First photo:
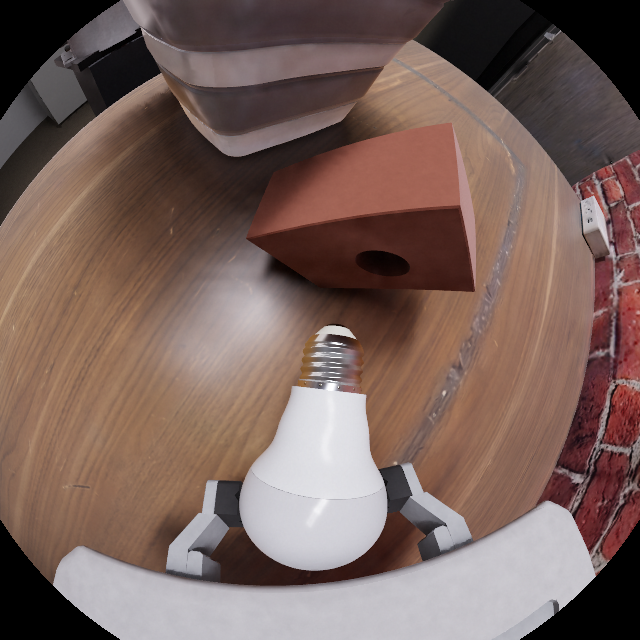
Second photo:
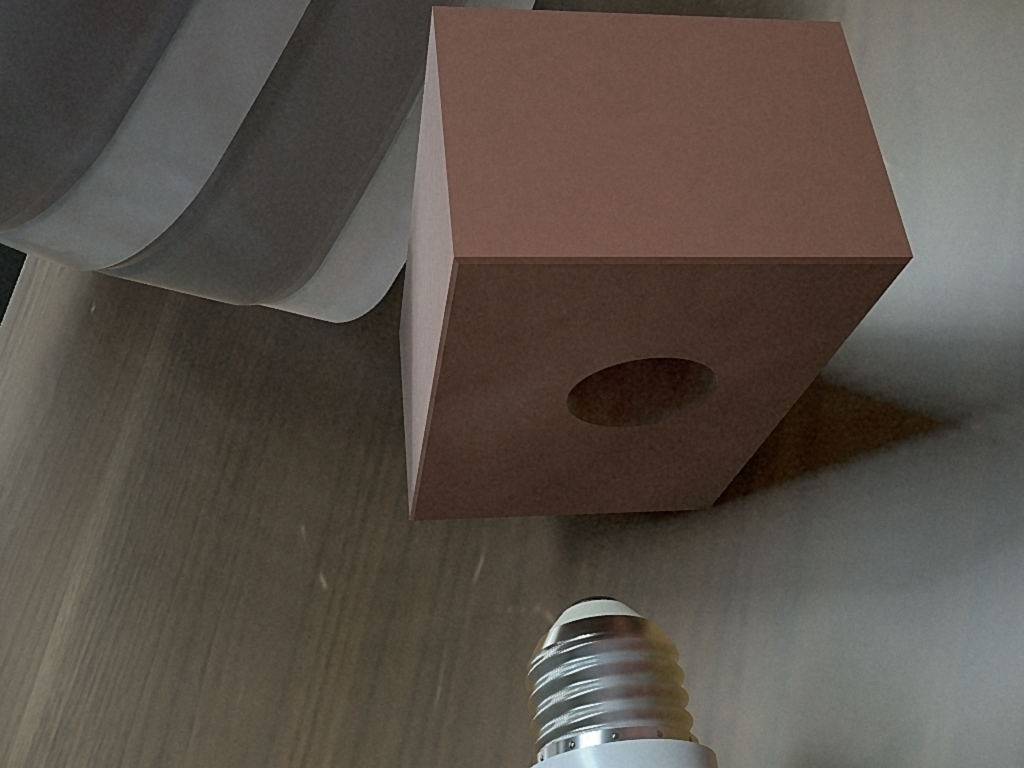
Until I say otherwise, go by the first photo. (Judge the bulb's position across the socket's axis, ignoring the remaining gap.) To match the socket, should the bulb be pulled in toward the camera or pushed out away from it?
Pushed out
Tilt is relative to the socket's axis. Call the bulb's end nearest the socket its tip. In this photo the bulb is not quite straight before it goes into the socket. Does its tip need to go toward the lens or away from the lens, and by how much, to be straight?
Toward the lens, 5°
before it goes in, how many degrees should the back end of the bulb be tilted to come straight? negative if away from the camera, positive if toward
-5°
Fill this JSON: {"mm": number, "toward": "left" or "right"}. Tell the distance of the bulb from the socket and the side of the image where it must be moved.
{"mm": 14.3, "toward": "right"}
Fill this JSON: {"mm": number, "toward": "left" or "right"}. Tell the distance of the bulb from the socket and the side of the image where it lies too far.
{"mm": 14.3, "toward": "left"}
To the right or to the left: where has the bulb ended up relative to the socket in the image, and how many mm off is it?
To the left, 14.3 mm
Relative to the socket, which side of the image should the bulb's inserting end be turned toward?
Right
